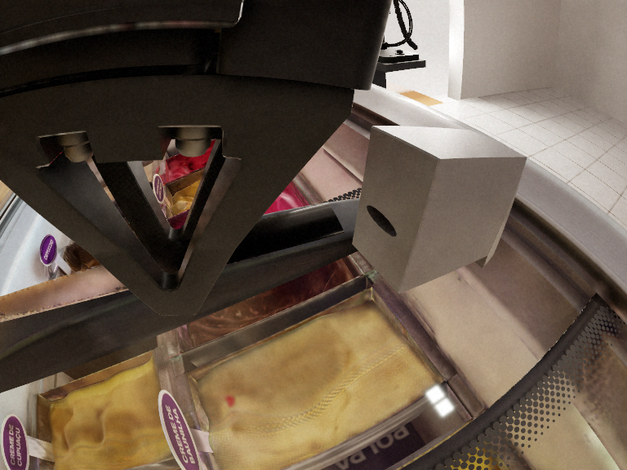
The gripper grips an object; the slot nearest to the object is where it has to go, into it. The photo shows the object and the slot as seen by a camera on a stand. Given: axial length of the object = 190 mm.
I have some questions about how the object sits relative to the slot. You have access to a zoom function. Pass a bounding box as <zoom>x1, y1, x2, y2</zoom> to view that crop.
<zoom>240, 120, 440, 320</zoom>
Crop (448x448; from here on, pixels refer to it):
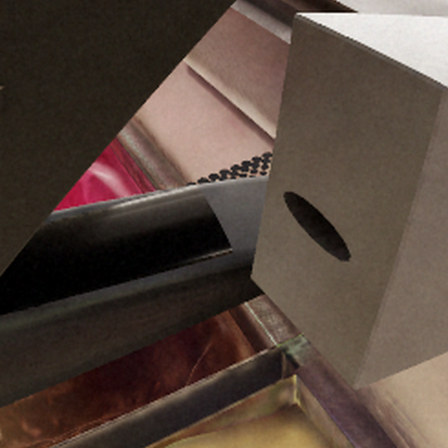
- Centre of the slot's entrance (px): [315, 224]
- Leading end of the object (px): [212, 217]
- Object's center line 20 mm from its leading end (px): [76, 252]
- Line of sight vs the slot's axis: 53°
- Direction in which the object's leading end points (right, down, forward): [0.96, -0.25, 0.14]
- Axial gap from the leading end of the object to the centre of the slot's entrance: 20.1 mm
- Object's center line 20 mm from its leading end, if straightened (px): [80, 242]
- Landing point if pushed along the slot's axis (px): [323, 196]
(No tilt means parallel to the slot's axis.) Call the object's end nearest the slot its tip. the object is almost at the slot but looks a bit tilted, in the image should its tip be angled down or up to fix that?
its tip should be angled down.
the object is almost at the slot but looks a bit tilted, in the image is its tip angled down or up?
its tip is angled up.
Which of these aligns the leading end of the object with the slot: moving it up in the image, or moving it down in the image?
Down
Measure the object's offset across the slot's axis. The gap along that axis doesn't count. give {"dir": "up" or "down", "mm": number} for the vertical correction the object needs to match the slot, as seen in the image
{"dir": "down", "mm": 4.2}
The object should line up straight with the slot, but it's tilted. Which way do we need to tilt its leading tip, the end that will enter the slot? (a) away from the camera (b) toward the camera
a
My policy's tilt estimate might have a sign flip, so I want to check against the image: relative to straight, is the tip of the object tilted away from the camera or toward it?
The tip is tilted toward the camera.
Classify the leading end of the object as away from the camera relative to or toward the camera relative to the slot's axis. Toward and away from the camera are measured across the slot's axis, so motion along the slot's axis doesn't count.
Toward
